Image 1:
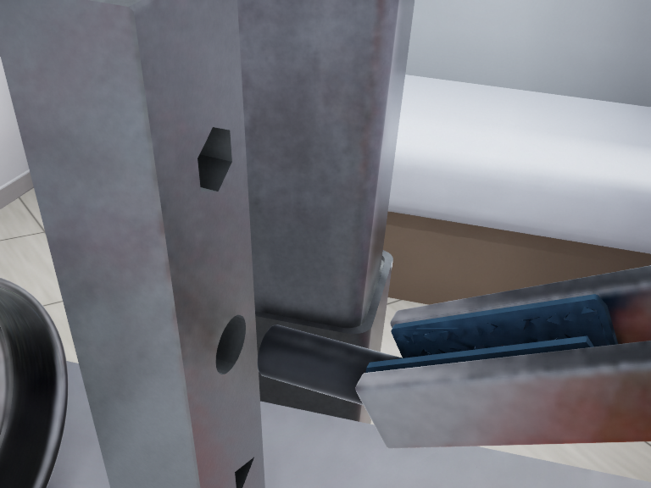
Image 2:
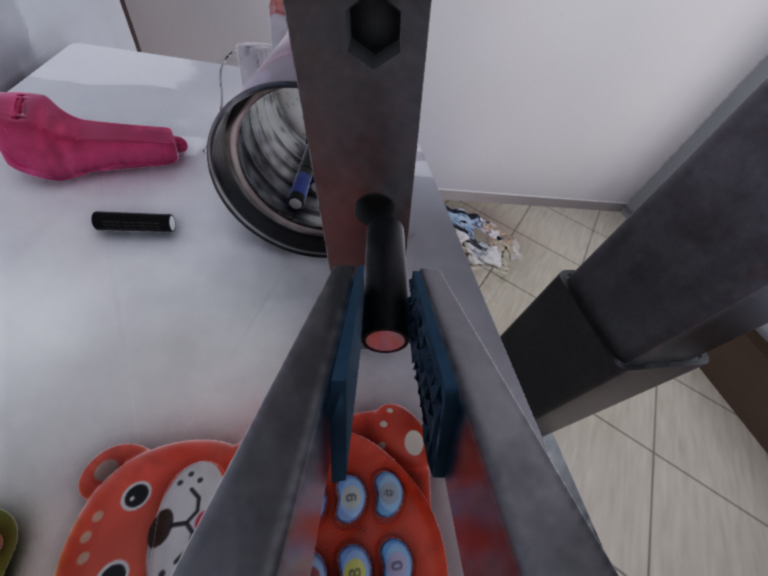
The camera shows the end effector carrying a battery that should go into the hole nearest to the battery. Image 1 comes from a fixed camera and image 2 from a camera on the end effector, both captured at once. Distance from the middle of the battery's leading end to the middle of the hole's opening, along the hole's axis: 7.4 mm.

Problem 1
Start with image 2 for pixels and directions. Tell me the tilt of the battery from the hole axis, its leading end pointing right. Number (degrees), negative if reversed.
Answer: -1
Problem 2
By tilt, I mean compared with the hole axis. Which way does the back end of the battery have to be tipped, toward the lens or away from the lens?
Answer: Away from the lens
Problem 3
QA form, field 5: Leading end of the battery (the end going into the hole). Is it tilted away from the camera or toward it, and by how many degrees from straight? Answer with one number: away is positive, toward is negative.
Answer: 2°
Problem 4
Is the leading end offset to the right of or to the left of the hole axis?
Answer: Right
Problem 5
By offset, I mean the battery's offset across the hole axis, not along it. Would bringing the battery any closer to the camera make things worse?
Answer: No
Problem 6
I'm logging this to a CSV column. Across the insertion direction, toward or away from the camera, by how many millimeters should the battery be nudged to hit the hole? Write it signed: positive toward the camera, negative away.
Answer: 2
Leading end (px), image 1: (263,348)
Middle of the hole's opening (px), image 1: (231,344)
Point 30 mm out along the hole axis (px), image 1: (335,377)
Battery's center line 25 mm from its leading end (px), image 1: (350,372)
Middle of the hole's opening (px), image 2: (375,210)
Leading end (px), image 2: (385,228)
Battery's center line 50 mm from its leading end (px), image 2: (385,340)
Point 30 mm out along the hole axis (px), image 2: (371,266)
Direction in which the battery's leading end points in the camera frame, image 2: [0.00, -0.76, 0.65]
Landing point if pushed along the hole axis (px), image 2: (385,215)
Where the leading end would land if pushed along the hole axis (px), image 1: (239,340)
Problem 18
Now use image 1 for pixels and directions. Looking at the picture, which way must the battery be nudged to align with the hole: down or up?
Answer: Down
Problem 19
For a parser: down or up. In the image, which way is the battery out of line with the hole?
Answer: up
